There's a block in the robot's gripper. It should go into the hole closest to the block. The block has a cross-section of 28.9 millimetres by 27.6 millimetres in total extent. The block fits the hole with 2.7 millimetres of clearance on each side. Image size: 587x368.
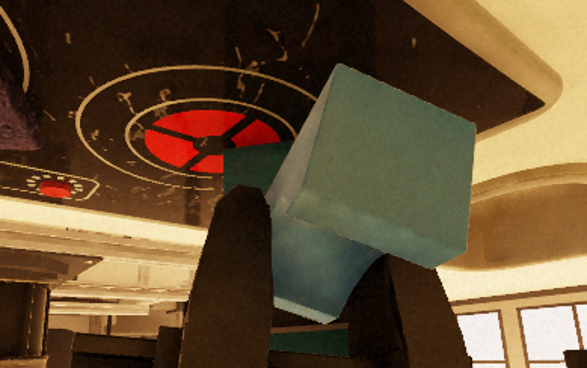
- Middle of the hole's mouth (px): (298, 274)
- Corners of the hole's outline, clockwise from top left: (245, 231), (345, 221), (355, 322), (249, 329)
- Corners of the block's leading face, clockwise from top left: (257, 208), (343, 241), (325, 325), (230, 292)
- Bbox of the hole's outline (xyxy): [245, 221, 355, 329]
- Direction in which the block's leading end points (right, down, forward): [-0.28, 0.35, 0.89]
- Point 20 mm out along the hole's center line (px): (289, 263)
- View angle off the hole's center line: 12 degrees
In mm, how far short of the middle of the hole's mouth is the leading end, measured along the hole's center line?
Unclear from nearly end-on: roughly 12 to 28 mm. A side view would help.
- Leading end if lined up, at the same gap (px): (291, 266)
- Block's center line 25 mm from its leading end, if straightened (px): (275, 245)
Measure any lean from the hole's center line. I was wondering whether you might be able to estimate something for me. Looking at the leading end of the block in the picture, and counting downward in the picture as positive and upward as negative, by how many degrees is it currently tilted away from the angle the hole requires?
+8°
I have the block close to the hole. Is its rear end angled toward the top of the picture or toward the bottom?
Top
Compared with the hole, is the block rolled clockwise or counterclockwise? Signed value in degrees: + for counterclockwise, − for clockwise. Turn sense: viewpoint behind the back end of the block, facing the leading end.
-19
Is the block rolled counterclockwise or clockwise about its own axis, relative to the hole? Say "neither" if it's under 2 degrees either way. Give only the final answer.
Clockwise
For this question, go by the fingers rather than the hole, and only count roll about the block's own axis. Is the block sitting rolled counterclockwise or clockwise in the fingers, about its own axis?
Clockwise
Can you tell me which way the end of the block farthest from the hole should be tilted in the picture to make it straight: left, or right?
Left
